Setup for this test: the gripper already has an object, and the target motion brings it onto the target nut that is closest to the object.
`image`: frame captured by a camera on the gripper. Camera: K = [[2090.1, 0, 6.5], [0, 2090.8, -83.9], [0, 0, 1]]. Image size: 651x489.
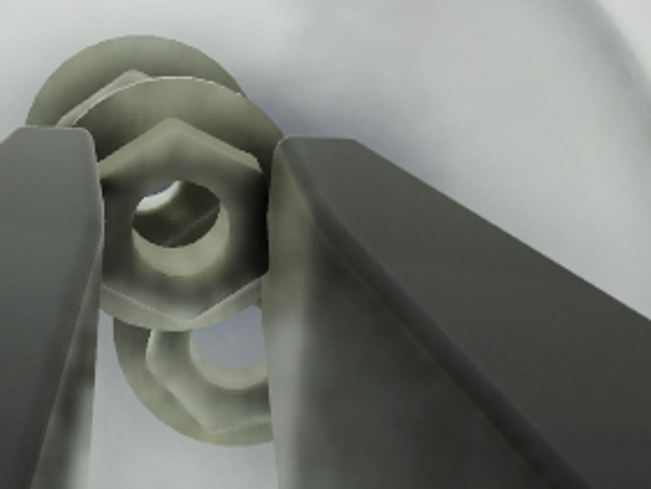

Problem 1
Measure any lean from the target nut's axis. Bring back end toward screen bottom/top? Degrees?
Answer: Toward screen top, 6°

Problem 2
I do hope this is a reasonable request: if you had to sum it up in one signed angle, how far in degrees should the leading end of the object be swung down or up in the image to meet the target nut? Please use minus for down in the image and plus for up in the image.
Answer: -6°

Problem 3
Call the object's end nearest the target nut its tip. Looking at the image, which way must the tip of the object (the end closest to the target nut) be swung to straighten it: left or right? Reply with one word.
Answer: right

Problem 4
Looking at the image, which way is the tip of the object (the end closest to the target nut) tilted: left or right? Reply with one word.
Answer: left

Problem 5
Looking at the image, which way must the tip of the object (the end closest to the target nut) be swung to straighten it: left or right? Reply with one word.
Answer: right

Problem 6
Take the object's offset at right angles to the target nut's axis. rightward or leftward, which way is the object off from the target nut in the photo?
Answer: rightward

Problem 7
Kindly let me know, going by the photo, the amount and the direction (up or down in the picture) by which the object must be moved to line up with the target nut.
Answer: Up, 1 mm

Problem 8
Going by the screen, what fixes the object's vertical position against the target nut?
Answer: Bring it higher
